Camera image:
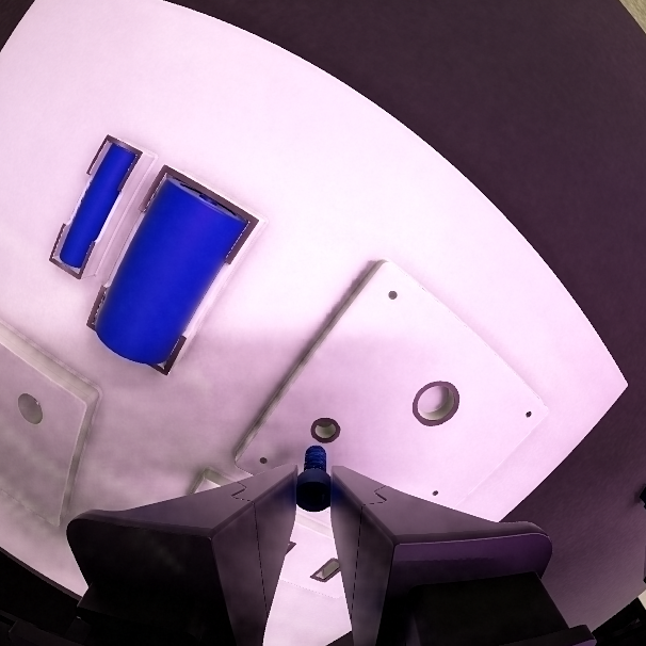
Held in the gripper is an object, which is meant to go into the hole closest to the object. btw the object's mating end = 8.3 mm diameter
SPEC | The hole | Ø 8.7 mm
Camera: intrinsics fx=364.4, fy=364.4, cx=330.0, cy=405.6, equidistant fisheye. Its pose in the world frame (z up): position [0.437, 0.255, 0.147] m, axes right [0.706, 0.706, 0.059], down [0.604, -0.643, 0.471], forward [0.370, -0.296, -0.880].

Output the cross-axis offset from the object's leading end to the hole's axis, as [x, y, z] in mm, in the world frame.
[2.2, 4.1, 0.0]

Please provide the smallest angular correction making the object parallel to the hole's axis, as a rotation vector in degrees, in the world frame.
[2, 6, 0]

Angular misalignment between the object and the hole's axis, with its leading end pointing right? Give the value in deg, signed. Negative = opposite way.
2.7

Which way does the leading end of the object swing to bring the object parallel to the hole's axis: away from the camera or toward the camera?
Toward

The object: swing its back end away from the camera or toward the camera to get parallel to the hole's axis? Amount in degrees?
5.6° away

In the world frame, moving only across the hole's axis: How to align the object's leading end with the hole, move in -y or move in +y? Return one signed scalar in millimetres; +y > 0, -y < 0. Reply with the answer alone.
4.1

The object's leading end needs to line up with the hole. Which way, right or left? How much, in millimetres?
4.6 mm right

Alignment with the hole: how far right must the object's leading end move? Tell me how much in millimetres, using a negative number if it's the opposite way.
4.6

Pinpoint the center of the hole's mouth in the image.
[325, 430]

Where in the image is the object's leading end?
[315, 454]

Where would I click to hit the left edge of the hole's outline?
[315, 431]

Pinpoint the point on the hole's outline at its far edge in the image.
[326, 439]

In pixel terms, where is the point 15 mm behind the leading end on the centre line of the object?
[314, 475]

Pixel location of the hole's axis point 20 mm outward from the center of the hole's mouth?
[328, 458]

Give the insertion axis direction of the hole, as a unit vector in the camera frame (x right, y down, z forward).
[-0.06, -0.47, 0.88]

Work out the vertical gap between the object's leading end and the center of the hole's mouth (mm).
15.3

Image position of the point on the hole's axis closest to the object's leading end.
[327, 451]

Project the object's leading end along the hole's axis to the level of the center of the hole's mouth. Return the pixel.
[315, 433]
